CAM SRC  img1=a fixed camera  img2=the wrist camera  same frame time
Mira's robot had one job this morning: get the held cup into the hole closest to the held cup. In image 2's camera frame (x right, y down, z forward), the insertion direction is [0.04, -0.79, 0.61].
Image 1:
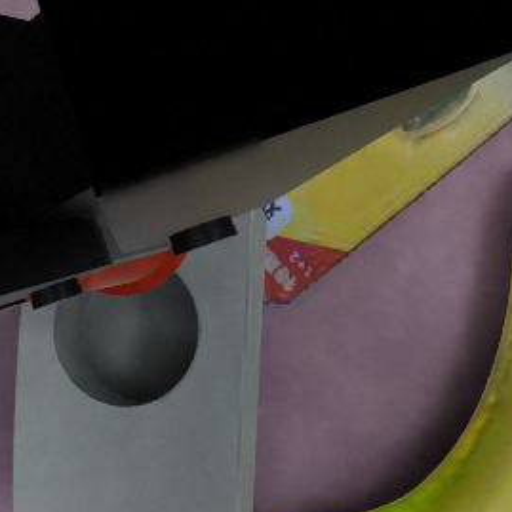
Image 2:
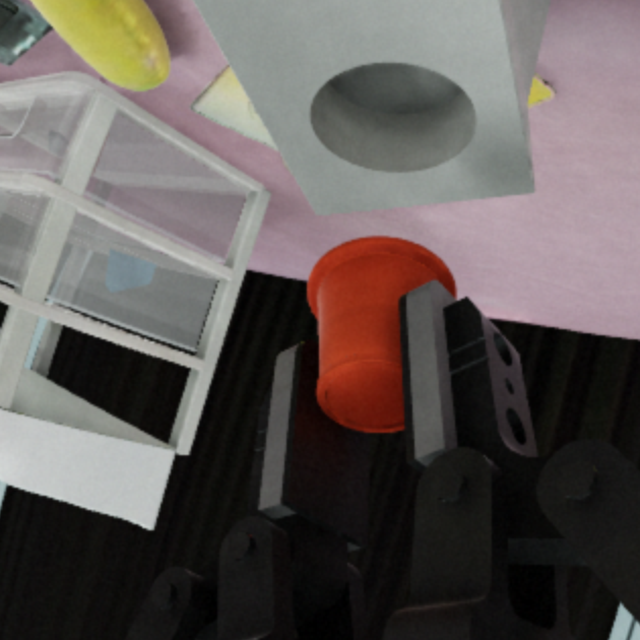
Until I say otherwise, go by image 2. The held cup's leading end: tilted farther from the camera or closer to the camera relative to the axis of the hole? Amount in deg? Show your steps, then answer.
If it were straight, the held cup would be seen about 63° from end-on
It's seen about 44° from end-on
Its back end leans 63 - 44 = 19° closer to the camera, so its leading end points farther from the camera
So: 19° farther

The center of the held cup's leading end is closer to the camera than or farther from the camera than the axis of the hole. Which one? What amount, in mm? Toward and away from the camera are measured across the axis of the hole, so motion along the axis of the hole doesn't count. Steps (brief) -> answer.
Image 2: leading end at x=381, y=291, hole at x=393, y=122
Image 1: leading end at x=117, y=210, hole at x=123, y=329
Let g be the gap along the axis, d the offset away from image 2's camera, and s the offset to the right in image 2
s ≈ 0.0 mm
In image 2 it looks 35.3 mm out along the axis: 0.76 g + 0.65 d = 35.3
In image 1 it looks -21.2 mm across the axis (down is positive): -0.97 d - 0.23 s = -21.2
Solving: g = 27.8 mm, d = 21.9 mm
So: 21.9 mm farther

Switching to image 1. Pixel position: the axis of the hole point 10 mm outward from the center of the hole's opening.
x=108, y=327

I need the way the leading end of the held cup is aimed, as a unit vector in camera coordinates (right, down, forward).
[0.16, -0.16, 0.97]

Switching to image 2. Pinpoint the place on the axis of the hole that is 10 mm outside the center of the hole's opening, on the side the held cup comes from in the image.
x=390, y=160

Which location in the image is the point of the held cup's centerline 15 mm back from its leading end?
x=378, y=344

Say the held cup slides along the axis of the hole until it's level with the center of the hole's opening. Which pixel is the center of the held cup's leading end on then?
x=388, y=183

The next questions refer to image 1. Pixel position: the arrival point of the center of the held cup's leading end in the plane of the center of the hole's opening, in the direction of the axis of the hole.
x=157, y=237

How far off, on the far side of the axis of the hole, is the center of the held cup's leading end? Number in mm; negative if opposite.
0.0
